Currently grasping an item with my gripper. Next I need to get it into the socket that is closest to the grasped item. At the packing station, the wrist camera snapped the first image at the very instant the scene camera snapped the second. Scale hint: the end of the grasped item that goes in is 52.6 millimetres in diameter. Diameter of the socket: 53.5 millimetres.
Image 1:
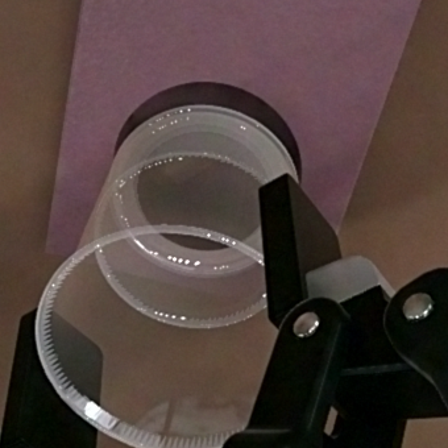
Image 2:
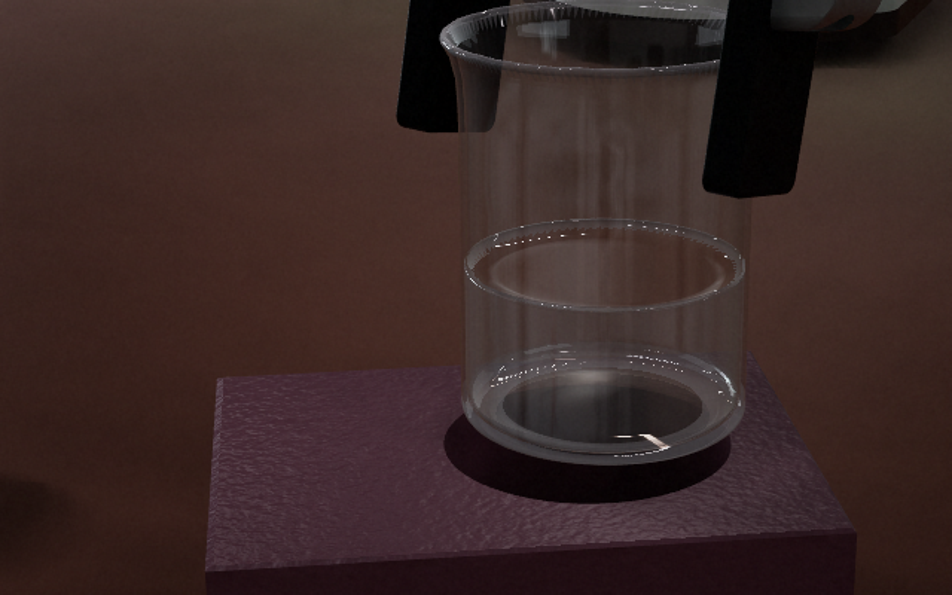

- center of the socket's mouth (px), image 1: (206, 172)
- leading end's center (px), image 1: (203, 190)
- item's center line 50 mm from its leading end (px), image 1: (184, 290)
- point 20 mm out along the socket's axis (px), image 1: (198, 205)
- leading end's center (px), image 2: (602, 412)
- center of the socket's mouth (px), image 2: (587, 440)
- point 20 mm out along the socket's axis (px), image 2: (587, 340)
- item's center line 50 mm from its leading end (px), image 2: (605, 153)
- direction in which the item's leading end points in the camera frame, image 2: [0.01, 0.94, 0.33]
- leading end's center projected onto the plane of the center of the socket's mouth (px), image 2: (602, 438)
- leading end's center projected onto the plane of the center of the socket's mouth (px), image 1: (205, 182)

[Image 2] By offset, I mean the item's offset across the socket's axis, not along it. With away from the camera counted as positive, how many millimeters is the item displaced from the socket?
1.0 mm

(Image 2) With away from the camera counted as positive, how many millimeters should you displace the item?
-1.0 mm
